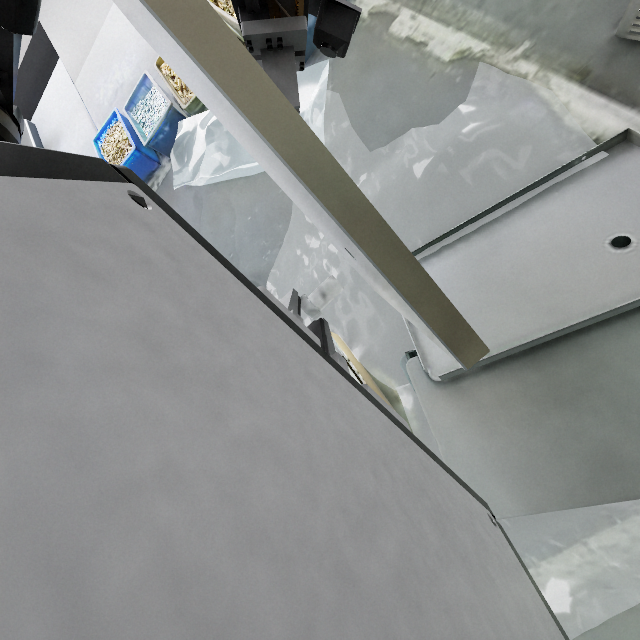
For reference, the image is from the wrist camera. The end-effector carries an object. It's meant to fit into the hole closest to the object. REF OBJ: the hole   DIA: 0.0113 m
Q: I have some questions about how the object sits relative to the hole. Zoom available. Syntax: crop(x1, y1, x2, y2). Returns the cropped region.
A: crop(300, 220, 400, 320)
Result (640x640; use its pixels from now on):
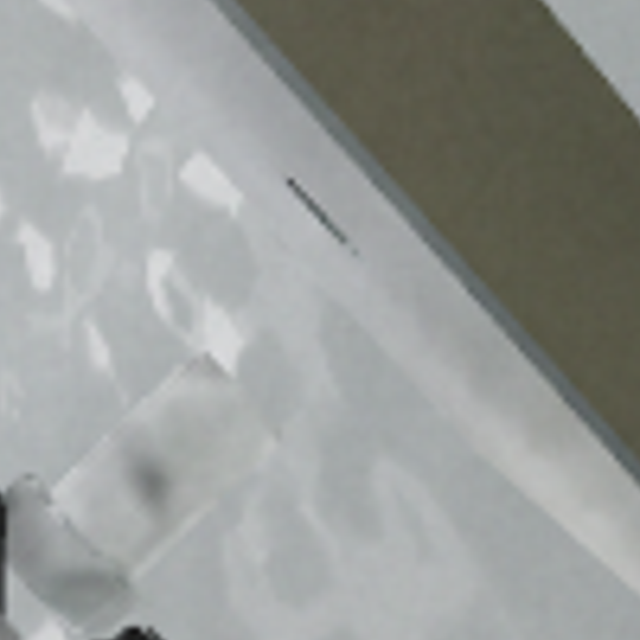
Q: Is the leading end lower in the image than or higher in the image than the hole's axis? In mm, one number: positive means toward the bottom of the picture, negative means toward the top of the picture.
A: 5.4
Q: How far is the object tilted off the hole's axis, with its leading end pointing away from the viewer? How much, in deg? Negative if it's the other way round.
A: 2
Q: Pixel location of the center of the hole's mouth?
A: (329, 223)
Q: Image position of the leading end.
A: (244, 391)
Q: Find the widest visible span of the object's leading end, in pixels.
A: 125
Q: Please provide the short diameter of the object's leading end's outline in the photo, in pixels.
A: 2
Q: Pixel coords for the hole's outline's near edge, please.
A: (331, 219)
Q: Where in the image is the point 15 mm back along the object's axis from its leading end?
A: (121, 508)
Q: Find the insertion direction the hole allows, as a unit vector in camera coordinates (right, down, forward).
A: [0.72, -0.68, -0.16]
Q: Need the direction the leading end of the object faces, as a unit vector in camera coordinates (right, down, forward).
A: [0.72, -0.68, -0.12]
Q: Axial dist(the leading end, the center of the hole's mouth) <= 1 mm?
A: No
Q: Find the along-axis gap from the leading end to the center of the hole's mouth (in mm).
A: 15.0
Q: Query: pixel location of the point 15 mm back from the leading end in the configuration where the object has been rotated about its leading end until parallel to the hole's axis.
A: (122, 509)
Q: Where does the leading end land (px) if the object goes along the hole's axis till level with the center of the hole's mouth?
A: (370, 270)
